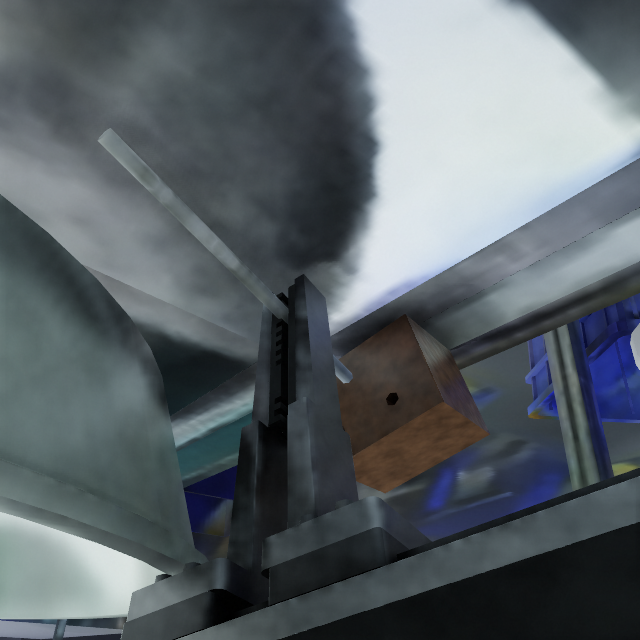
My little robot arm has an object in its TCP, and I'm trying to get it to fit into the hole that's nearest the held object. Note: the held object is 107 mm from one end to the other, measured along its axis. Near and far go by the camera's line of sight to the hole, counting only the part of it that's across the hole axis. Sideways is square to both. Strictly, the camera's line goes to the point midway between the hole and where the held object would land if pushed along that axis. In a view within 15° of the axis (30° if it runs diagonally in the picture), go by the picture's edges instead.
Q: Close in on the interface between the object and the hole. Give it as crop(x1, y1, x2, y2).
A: crop(330, 330, 430, 430)
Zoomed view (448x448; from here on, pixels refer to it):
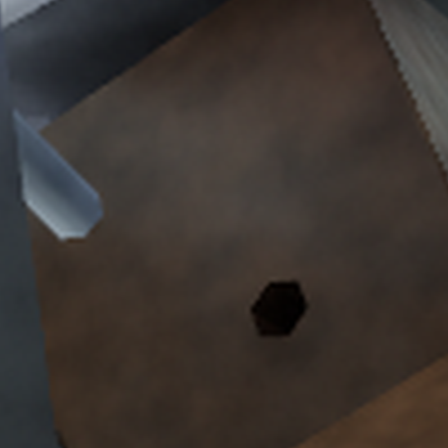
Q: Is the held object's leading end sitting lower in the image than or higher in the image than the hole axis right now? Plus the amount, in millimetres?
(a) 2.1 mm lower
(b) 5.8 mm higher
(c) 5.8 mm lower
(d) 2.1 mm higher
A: a
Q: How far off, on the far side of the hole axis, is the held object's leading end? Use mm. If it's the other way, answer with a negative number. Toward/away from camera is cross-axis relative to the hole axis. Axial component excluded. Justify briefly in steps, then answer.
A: Leading end at (80, 216), hole at (278, 308)
Gap along the axis ≈ 22.0 mm
Pushed straight in, it lands at (237, 313)
Its miss has a component of 32.7 px away from the camera
Scale that way ≈ 9.73 px/mm
Offset = 32.7 / 9.73 = 3.4 mm
So: 3.4
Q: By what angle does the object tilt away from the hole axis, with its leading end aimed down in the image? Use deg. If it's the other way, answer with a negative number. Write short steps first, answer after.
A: Leading end at (80, 216)
10 mm back along its center line: (6, 142)
If it were straight, that would be at (0, 167)
The difference has a component of 24.1 px up in the image
At about 13.57 px/mm, that's 24.1 / 13.57 = 1.8 mm
Its rear end leans asin(1.8 / 10) = 10° that way, so its leading end points down in the image
So: 10
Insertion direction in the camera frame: [0.62, 0.42, 0.66]
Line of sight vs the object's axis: 50°
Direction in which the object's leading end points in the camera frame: [0.57, 0.60, 0.56]
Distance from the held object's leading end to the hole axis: 3.9 mm
